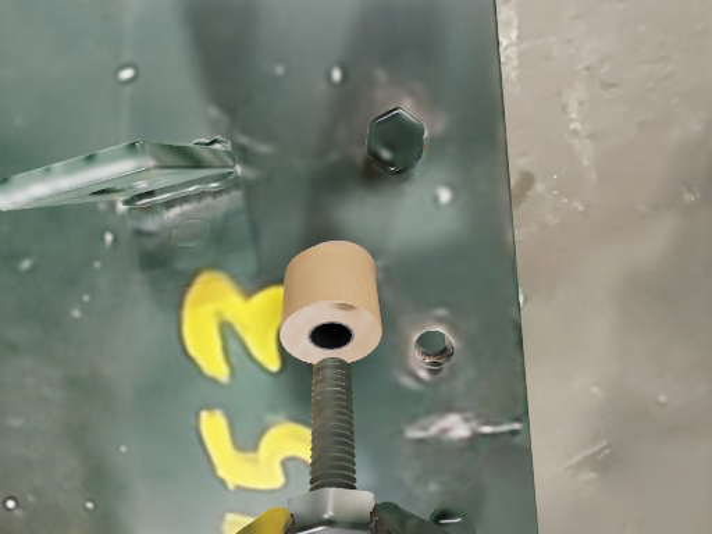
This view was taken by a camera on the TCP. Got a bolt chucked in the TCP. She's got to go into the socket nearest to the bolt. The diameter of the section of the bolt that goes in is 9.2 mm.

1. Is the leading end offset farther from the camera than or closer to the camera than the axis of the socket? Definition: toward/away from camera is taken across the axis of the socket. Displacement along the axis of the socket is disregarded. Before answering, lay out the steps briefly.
Leading end at (332, 366), socket at (331, 336)
Gap along the axis ≈ 11.5 mm
Pushed straight in, it lands at (331, 328)
Its miss has a component of 7.6 px closer to the camera
Scale that way ≈ 2.38 px/mm
Offset = 7.6 / 2.38 = 3.2 mm
=> closer
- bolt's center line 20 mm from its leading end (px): (332, 450)
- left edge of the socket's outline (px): (310, 336)
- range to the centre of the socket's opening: 11.3 cm
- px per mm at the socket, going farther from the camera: 2.3
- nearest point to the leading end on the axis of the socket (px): (331, 374)
